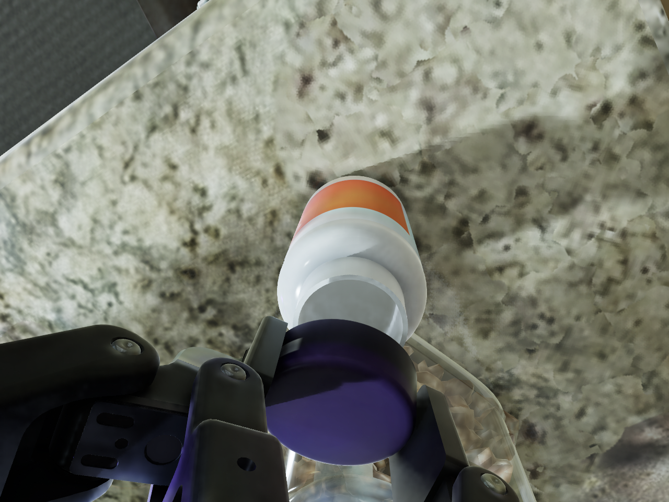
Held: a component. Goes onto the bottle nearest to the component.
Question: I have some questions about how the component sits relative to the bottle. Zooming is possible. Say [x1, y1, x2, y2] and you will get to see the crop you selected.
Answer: [190, 212, 480, 502]
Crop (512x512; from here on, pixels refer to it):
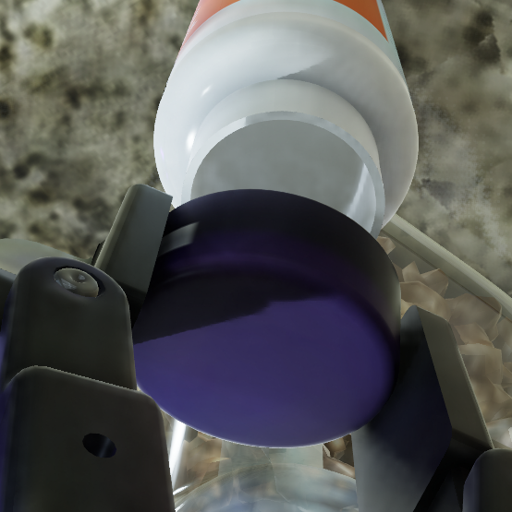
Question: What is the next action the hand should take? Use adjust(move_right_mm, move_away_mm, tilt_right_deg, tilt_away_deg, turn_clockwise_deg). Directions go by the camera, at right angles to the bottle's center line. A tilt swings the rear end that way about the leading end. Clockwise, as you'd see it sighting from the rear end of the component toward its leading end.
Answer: adjust(1.5, -4.9, 5, -15, 0)
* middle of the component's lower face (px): [268, 286]
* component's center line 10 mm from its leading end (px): [258, 338]
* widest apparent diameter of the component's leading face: 264 px
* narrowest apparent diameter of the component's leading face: 181 px
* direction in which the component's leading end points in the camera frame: [0.15, -0.56, 0.82]
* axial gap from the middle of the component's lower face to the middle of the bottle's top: 17.0 mm
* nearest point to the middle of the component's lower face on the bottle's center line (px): [280, 258]
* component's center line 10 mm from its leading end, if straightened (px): [265, 325]
